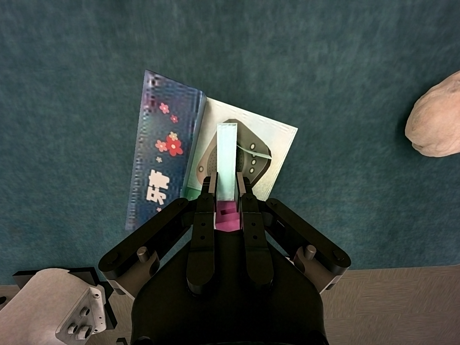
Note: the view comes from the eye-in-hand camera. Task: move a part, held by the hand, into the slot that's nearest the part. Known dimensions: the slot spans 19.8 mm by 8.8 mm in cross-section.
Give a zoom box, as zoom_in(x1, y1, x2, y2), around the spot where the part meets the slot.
zoom_in(180, 140, 280, 240)
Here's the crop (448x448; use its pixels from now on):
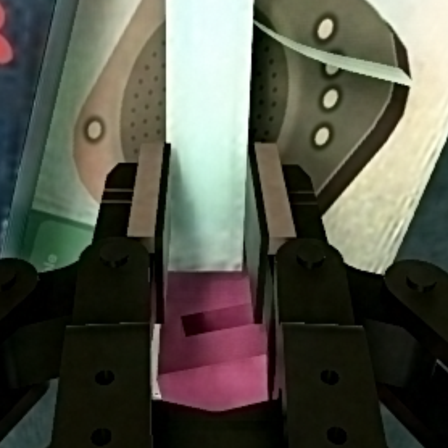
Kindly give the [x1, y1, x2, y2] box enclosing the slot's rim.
[180, 300, 268, 337]
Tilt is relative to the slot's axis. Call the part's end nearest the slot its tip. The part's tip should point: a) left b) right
b
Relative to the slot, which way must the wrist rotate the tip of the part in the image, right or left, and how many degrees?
Right, 11 degrees
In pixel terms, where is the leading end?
[205, 266]
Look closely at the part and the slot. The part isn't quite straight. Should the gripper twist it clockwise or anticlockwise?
anticlockwise
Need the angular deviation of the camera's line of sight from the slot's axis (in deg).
58°
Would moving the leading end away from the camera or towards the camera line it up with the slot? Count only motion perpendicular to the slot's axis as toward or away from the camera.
Towards
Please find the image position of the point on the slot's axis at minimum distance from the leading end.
[218, 295]
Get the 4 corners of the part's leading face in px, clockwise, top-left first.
[170, 257], [242, 260], [241, 275], [167, 272]
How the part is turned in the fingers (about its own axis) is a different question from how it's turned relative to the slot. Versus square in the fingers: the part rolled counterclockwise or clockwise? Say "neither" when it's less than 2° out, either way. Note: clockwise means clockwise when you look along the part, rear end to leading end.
Clockwise
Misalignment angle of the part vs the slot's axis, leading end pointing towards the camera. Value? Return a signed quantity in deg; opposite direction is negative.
-2
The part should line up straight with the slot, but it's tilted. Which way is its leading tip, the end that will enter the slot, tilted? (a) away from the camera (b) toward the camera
a
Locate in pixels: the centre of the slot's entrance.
[223, 318]
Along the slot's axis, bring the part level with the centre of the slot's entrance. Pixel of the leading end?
[210, 287]
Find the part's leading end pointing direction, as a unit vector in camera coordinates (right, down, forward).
[-0.02, 0.94, 0.33]
